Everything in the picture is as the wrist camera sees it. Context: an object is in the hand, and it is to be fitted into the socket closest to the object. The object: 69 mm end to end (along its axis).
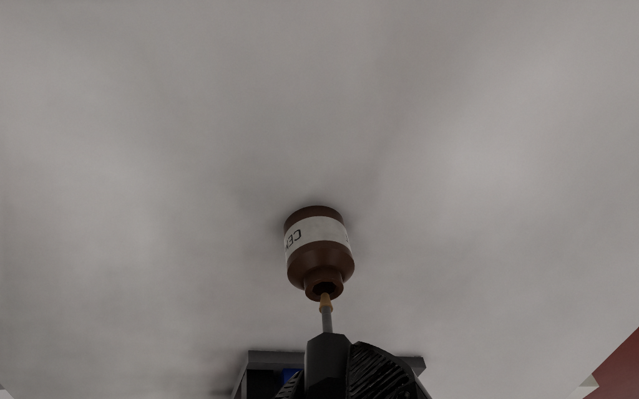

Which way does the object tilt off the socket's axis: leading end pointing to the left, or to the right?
Right
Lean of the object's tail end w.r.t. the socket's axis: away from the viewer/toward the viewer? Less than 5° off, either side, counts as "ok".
Toward
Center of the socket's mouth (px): [324, 290]
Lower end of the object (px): [324, 294]
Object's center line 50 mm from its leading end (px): [330, 361]
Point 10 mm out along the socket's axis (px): [327, 305]
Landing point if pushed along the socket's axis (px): [324, 290]
